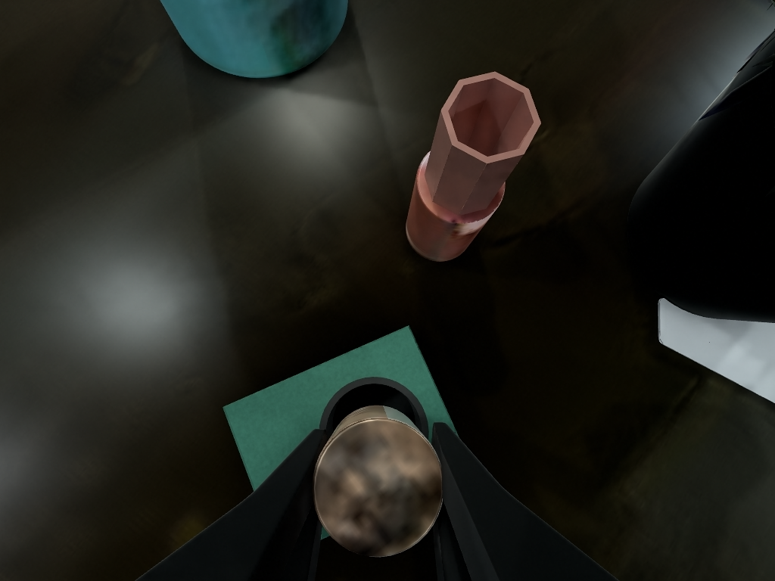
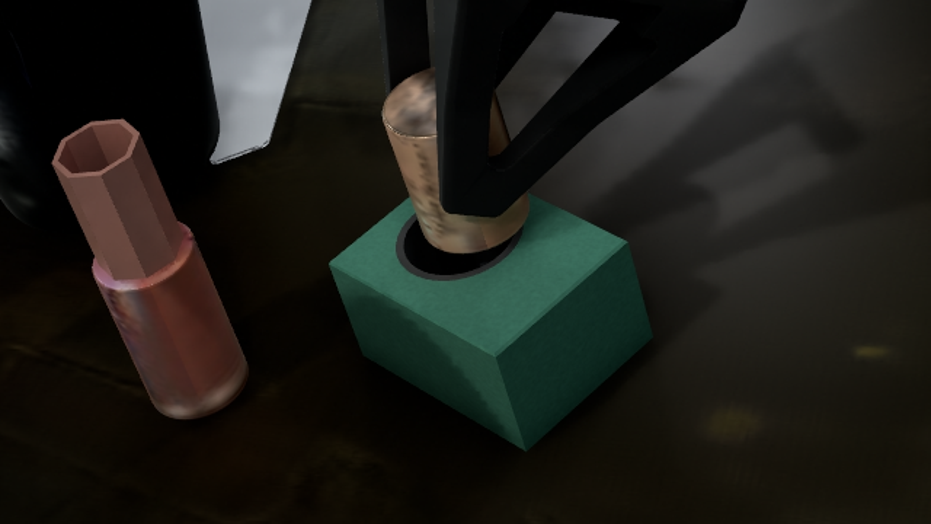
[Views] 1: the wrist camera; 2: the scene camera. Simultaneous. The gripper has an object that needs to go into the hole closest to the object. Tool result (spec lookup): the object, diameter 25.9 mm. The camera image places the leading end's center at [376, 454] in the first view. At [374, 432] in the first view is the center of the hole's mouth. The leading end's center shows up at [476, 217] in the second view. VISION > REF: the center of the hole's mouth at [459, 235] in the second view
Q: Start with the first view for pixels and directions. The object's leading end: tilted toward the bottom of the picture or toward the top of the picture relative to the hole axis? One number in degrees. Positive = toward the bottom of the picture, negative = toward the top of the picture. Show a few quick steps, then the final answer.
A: Leading end at [376, 454]
30 mm back along its center line: [378, 479]
If it were straight, that would be at [377, 480]
The difference has a component of 1.8 px toward the top of the picture
At about 5.1 px/mm, that's 1.8 / 5.1 = 0.4 mm
Its tail end leans asin(0.4 / 30) = 1° that way, so its leading end points toward the bottom of the picture
=> 1

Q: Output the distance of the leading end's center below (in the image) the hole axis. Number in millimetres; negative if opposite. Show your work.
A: Leading end at [376, 454], hole at [374, 432]
Gap along the axis ≈ 2.4 mm
Pushed straight in, it lands at [376, 452]
Its miss has a component of 19.7 px toward the bottom of the picture
Scale that way ≈ 3.74 px/mm
Offset = 19.7 / 3.74 = 5.3 mm
=> 5.3

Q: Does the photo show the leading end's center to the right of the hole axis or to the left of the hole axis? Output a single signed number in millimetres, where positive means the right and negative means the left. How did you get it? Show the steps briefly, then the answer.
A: Leading end at [376, 454], hole at [374, 432]
Gap along the axis ≈ 2.4 mm
Pushed straight in, it lands at [376, 452]
Its miss has a component of 2.4 px to the right
Scale that way ≈ 3.59 px/mm
Offset = 2.4 / 3.59 = 0.7 mm
=> 0.7

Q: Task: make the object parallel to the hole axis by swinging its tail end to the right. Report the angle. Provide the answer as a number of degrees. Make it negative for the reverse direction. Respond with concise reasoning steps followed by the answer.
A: Leading end at [376, 454]
30 mm back along its center line: [378, 479]
If it were straight, that would be at [377, 480]
The difference has a component of 1.1 px to the right
At about 4.83 px/mm, that's 1.1 / 4.83 = 0.2 mm
Its tail end leans asin(0.2 / 30) = 0° that way
=> 0
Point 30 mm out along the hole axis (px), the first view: [373, 452]
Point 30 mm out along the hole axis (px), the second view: [427, 137]
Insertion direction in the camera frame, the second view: [0.24, 0.72, 0.65]
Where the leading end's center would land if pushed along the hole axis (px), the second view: [478, 224]

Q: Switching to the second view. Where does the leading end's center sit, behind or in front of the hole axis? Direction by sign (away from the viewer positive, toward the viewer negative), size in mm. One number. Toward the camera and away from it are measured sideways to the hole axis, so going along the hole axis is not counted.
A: 1.5

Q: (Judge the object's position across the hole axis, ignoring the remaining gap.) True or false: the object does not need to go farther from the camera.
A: True
